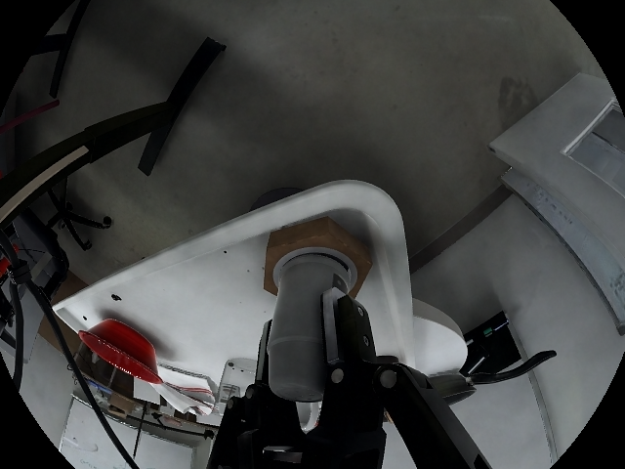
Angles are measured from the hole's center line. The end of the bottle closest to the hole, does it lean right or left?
It leans right.
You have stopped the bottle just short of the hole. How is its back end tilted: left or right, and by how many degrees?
Left, 5°
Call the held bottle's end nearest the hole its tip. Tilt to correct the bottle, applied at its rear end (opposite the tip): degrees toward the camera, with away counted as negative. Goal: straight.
-6°
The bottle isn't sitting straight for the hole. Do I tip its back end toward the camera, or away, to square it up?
Away
